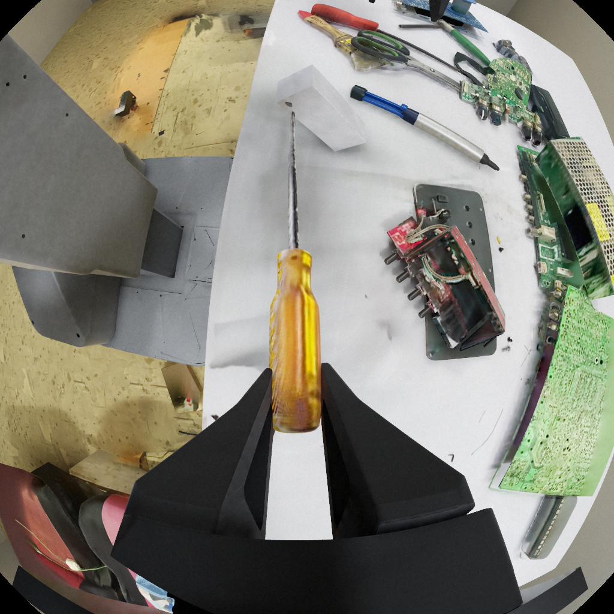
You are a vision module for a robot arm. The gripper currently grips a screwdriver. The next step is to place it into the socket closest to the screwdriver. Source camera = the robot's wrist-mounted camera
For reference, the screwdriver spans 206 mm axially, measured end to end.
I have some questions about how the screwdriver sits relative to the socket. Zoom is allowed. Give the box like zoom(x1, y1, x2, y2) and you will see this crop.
zoom(240, 50, 340, 150)
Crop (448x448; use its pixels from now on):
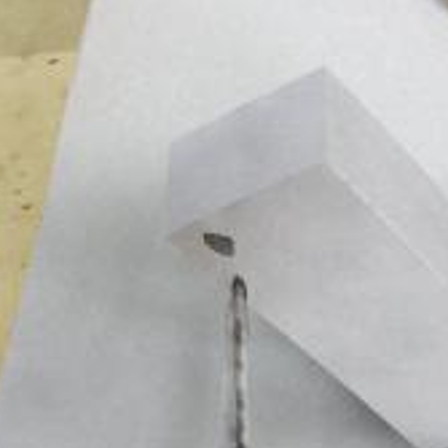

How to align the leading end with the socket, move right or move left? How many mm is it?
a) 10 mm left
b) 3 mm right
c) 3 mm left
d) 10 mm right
c

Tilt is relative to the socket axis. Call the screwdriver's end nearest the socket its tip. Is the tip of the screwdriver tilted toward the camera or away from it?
away

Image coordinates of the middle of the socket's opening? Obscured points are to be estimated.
(221, 243)

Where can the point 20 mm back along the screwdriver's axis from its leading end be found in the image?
(237, 342)

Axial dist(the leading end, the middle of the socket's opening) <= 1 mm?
No

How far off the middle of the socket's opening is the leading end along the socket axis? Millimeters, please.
9 mm

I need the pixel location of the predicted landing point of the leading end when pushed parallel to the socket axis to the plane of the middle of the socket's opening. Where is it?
(240, 243)

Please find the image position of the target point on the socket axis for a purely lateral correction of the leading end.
(219, 279)
